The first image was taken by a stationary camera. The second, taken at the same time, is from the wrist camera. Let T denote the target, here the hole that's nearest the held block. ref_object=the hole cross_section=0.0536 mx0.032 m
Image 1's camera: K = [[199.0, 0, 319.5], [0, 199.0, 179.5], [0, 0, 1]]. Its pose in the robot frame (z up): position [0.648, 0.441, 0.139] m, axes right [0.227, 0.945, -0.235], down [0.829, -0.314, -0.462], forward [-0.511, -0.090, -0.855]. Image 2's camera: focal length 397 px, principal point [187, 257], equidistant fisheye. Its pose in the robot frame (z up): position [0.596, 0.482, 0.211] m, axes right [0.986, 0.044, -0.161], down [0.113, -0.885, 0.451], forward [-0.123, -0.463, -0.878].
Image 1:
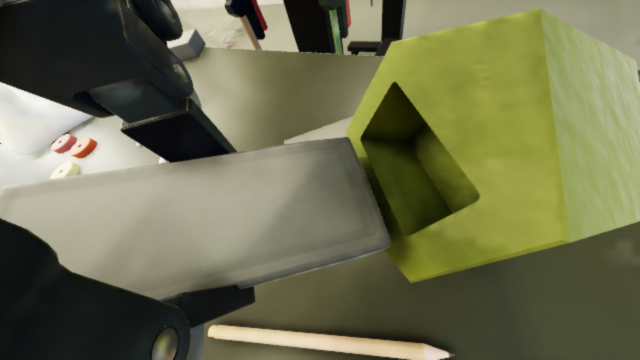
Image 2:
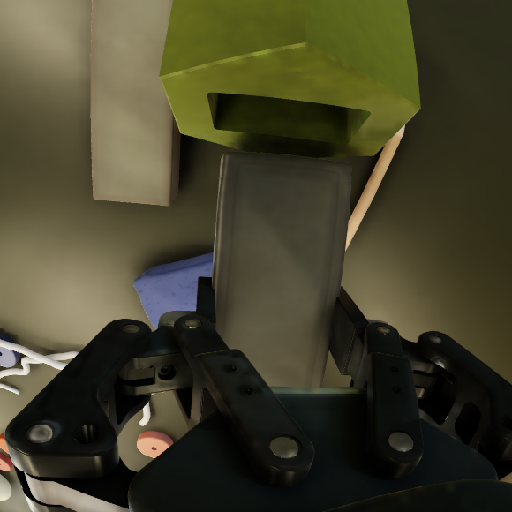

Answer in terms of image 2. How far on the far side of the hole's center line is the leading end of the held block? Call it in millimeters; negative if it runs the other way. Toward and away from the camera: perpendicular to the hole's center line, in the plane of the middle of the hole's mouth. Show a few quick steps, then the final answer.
Image 2: leading end at [283, 157], hole at [285, 119]
Image 1: leading end at [360, 196], hole at [399, 158]
Let g be the gap along the axis, d the offset away from image 2's camera, and s the offset to the right in image 2
s ≈ 0.0 mm
In image 2 it looks 15.4 mm out along the axis: 0.91 g + 0.42 d = 15.4
In image 1 it looks 18.0 mm across the axis (down is positive): 0.72 d + 0.7 s = 18.0
Solving: g = 5.4 mm, d = 25.0 mm
=> 25.0

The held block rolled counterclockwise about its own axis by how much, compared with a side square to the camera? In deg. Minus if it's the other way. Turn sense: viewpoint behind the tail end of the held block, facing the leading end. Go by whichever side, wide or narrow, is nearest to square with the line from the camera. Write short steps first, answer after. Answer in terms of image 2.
Across its leading end, its midline runs from [222, 151] to [340, 164]
Square to the camera, that would run from [223, 152] to [343, 163]
So it's rolled about 11° clockwise
=> -11

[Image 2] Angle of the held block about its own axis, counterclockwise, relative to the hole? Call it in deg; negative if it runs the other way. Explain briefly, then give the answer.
Across its leading end, its midline runs from [222, 151] to [340, 164]
Matched to the hole, that would run from [222, 152] to [342, 163]
So it's rolled about 6° clockwise
=> -6

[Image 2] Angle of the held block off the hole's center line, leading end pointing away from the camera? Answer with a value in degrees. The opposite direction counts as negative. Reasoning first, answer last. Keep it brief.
If it were straight, the held block would be seen about 71° from end-on
It's seen about 84° from end-on
Its tail end leans 84 - 71 = 13° farther from the camera, so its leading end points closer to the camera
=> -13
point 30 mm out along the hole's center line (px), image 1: [328, 157]
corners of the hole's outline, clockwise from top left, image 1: [394, 79], [482, 197], [405, 239], [358, 138]
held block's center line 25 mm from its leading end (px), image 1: [308, 207]
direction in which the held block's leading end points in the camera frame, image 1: [0.97, -0.18, 0.18]
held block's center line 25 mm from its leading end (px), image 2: [278, 218]
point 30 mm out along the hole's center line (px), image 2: [280, 202]
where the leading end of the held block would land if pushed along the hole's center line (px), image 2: [284, 144]
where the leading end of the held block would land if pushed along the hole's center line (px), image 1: [370, 195]

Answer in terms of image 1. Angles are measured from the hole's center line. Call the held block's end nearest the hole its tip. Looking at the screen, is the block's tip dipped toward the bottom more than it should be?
No

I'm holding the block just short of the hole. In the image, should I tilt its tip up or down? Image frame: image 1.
Down

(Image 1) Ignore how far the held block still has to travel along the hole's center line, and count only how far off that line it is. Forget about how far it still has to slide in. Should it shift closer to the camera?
Yes

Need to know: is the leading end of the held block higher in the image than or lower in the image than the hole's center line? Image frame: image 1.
lower

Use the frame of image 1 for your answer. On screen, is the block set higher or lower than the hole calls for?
lower
